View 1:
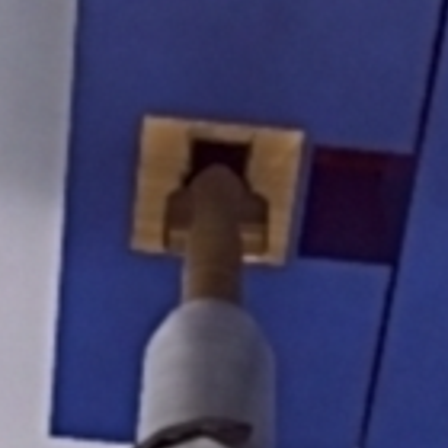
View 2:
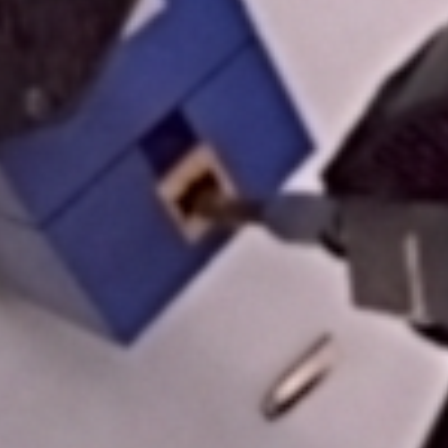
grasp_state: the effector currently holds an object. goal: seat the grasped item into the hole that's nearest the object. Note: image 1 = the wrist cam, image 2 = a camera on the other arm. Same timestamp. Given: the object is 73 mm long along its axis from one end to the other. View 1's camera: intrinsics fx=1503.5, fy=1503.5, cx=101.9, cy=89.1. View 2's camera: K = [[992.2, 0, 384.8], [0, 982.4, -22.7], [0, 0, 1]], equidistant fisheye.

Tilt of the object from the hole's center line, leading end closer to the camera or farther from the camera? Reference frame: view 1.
closer
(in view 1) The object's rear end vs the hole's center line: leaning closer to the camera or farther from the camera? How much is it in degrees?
6.3° farther
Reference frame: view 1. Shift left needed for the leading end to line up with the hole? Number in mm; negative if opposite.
+0.3
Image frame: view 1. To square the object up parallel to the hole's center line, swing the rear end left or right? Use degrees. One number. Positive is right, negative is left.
+0.9
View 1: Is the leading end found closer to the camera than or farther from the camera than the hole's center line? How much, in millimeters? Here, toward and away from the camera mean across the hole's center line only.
4.0 mm closer
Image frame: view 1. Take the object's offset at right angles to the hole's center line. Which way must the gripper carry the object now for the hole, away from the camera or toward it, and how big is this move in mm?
Away from the camera, 4.0 mm.
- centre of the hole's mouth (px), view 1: (215, 193)
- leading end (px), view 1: (218, 174)
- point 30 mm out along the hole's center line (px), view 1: (212, 358)
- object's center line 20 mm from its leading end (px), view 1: (212, 297)
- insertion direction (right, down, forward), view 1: [0.08, -0.46, 0.88]
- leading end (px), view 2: (195, 206)
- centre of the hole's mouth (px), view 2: (199, 193)
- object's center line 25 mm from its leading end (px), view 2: (275, 215)
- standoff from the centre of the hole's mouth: 2.7 mm
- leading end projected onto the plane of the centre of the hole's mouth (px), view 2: (188, 204)
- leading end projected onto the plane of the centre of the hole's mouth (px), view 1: (218, 162)
